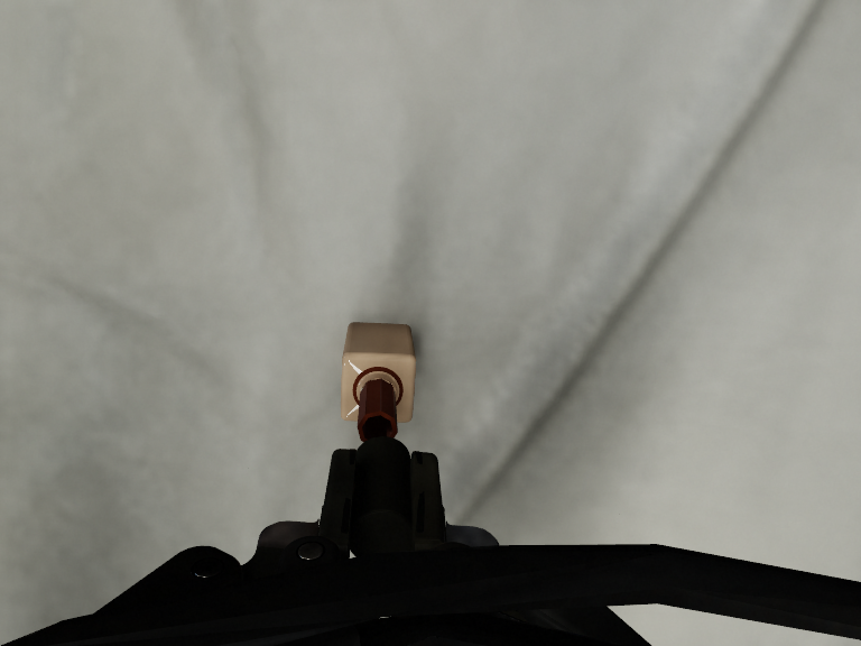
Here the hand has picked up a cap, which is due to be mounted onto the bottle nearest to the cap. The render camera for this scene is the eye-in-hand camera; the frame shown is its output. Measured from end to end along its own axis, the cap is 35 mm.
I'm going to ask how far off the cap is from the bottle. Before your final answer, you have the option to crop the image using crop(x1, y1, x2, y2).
crop(270, 340, 480, 550)
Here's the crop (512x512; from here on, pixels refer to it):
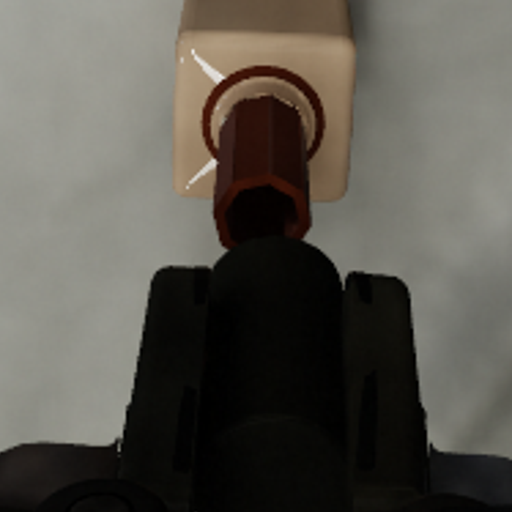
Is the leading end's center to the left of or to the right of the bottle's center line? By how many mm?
right, 2 mm
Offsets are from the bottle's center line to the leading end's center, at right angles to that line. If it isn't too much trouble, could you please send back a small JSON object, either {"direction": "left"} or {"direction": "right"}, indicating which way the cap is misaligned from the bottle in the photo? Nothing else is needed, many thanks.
{"direction": "right"}
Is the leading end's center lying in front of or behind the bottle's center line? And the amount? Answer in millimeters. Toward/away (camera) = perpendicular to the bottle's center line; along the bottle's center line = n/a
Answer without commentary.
behind, 5 mm
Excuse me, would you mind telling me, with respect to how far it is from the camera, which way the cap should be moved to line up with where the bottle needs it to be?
Nearer the camera
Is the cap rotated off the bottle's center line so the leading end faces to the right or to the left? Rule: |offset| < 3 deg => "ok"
ok
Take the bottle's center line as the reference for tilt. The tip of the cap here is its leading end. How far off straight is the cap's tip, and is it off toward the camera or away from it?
4°, toward the camera
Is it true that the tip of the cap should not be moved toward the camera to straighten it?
Yes
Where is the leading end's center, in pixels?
[274, 294]
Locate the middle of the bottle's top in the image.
[262, 219]
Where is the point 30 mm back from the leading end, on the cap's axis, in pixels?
[271, 456]
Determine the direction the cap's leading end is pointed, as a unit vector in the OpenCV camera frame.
[-0.07, -0.35, 0.94]
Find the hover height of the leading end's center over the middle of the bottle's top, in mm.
11 mm
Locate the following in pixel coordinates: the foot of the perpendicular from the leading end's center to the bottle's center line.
[261, 260]
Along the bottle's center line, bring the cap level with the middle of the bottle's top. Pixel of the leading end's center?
[273, 251]
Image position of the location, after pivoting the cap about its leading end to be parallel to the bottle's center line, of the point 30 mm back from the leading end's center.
[274, 436]
